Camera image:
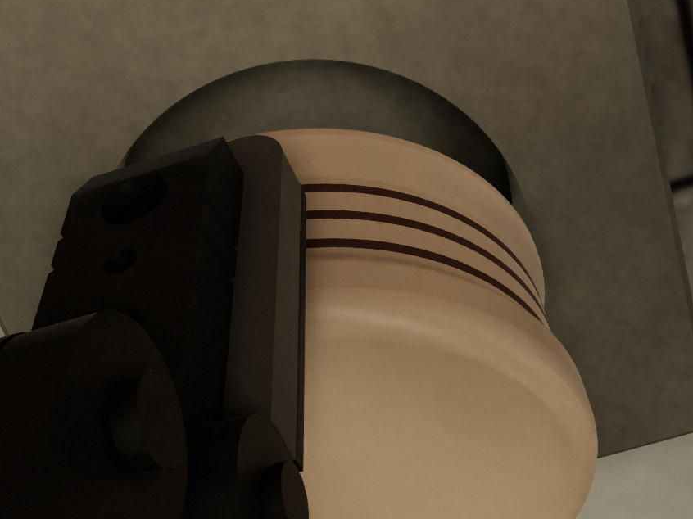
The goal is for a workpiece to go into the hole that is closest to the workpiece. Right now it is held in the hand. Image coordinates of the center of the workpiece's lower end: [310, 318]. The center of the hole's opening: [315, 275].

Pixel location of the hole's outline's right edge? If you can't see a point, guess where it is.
[533, 279]

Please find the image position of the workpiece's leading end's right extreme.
[538, 310]

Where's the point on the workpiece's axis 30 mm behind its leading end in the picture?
[323, 508]

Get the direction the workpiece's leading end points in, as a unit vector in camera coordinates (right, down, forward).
[-0.10, -0.63, 0.77]

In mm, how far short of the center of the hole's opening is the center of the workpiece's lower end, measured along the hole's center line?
13 mm

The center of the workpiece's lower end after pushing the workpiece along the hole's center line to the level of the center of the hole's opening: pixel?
[311, 277]

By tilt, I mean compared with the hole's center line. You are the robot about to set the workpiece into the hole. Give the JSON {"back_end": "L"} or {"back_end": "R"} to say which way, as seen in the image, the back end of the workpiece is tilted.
{"back_end": "R"}

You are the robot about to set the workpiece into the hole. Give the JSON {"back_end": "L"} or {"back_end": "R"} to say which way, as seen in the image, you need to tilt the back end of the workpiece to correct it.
{"back_end": "L"}

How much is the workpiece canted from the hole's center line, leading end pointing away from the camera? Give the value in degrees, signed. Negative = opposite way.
-18

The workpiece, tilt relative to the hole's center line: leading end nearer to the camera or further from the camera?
nearer
